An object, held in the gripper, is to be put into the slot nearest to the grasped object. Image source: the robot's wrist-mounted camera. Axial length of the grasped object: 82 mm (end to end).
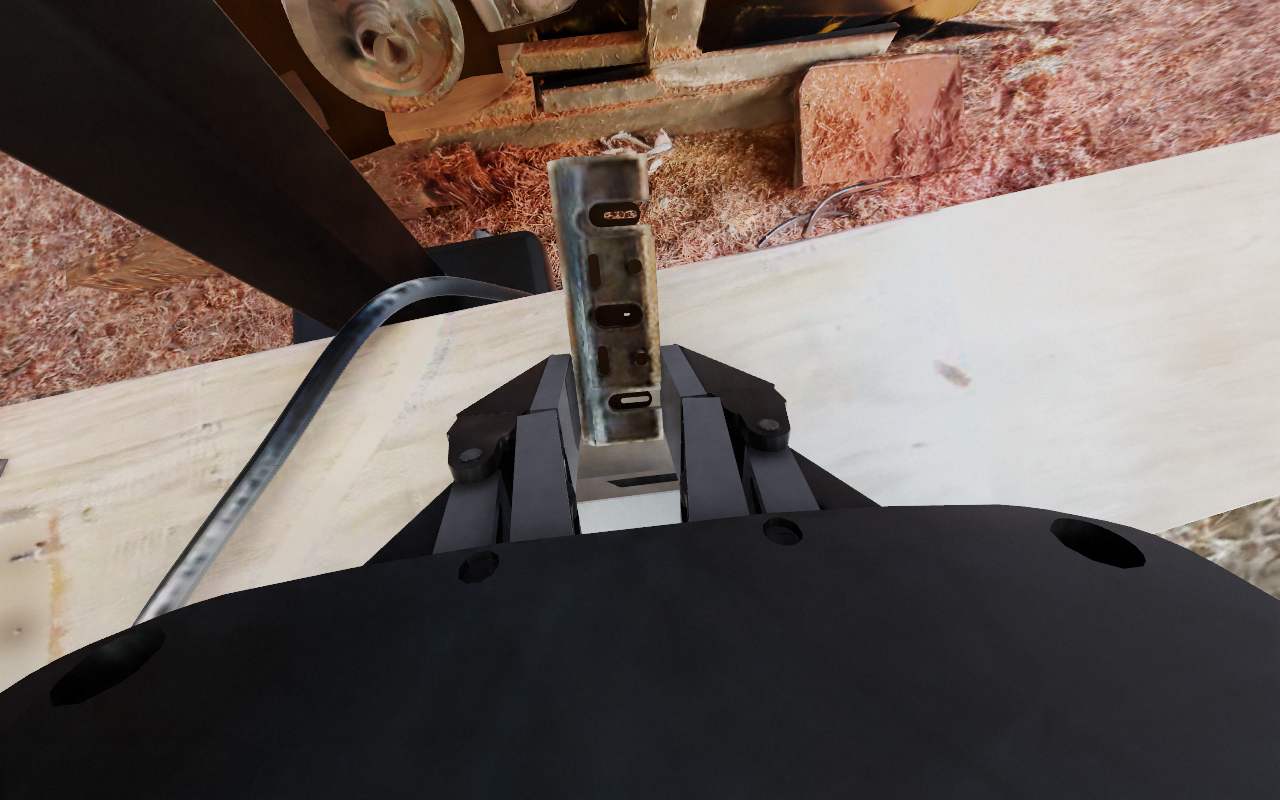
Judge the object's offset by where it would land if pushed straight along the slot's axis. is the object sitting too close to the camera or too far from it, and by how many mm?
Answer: too close to the camera, 2.2 mm

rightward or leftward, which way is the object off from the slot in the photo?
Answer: leftward

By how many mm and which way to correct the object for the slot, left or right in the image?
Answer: 7.0 mm right

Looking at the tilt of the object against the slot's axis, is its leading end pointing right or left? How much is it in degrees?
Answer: 1° left

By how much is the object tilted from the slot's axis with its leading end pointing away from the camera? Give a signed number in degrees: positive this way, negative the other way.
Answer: -1

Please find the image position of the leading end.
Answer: (623, 441)

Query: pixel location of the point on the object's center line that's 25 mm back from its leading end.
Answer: (616, 367)

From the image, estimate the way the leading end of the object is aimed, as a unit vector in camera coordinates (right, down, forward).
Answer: [0.07, 0.95, 0.31]

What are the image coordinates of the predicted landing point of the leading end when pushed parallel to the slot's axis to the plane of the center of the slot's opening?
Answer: (628, 485)

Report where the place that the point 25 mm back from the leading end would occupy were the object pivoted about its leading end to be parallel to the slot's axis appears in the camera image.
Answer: (615, 368)

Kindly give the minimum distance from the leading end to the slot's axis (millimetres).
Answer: 7.4
